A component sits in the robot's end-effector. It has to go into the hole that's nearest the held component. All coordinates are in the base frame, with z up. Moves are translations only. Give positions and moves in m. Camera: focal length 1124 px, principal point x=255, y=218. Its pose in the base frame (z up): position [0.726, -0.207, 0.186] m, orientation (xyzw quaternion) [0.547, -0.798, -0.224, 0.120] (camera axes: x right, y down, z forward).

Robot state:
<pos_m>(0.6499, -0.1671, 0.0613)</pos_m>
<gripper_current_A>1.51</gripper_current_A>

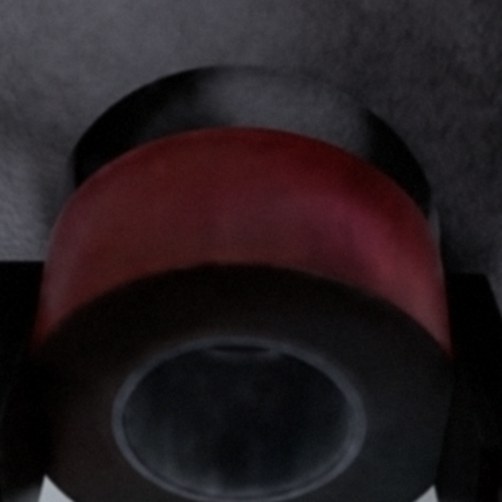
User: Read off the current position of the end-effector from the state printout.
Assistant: (0.6499, -0.1671, 0.0613)
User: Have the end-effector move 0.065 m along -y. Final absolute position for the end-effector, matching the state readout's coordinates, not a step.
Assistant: (0.6499, -0.2321, 0.0613)
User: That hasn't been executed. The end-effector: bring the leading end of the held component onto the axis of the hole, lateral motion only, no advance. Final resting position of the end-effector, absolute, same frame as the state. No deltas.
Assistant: (0.6502, -0.1667, 0.0613)
